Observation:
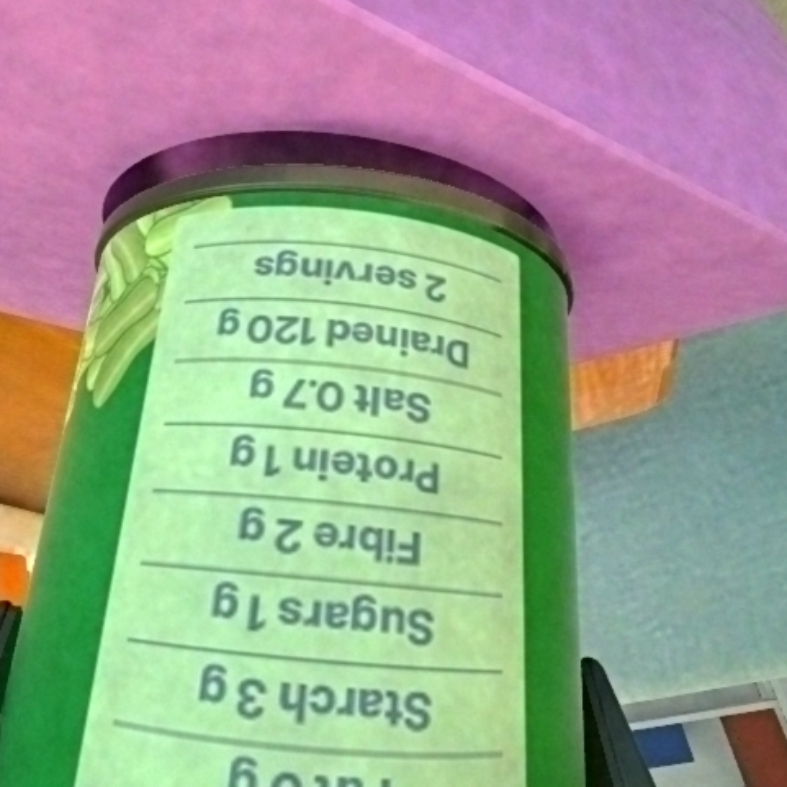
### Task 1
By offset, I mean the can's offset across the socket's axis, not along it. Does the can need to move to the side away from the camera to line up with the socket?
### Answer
Yes

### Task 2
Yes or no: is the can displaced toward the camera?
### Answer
Yes

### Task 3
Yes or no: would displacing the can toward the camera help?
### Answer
No

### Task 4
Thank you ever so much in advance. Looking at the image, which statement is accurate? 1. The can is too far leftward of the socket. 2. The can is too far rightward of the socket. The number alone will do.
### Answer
2
